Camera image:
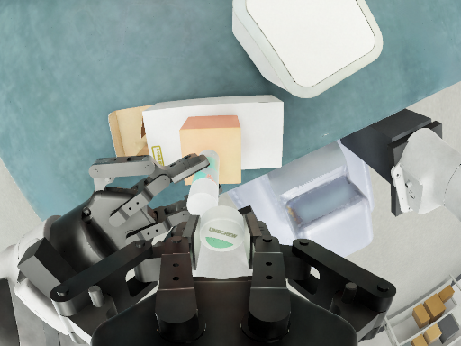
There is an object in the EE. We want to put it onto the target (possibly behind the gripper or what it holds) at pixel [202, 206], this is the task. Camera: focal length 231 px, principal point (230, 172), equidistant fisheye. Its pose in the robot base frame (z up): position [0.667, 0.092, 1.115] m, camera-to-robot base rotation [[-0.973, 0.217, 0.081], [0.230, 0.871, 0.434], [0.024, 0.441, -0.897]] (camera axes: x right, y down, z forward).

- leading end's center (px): (222, 223)
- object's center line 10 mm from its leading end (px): (222, 232)
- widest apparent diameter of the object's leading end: 44 px
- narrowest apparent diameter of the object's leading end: 34 px
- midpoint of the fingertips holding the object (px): (222, 231)
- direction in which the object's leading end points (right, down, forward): [-0.04, -0.45, 0.89]
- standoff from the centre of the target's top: 17.9 mm
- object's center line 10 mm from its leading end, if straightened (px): (221, 232)
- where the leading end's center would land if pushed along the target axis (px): (222, 209)
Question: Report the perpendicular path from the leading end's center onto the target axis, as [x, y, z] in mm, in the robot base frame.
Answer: [14.6, -6.0, 0.0]
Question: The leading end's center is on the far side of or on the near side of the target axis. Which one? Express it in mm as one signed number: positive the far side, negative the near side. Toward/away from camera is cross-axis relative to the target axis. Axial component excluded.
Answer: 0.9
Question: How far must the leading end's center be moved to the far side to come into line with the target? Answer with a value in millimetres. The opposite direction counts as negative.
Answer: -0.9
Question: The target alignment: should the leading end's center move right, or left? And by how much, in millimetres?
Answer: left, 15.7 mm
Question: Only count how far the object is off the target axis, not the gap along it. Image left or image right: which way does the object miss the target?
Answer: Image right
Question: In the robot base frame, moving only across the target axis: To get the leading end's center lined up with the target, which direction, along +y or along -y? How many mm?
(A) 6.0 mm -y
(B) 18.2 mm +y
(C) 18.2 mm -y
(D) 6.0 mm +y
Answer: A
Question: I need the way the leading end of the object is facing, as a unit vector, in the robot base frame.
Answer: [0.01, -0.01, -1.00]
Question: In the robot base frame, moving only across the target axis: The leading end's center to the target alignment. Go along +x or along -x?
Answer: +x
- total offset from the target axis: 15.8 mm
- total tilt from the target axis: 1 deg
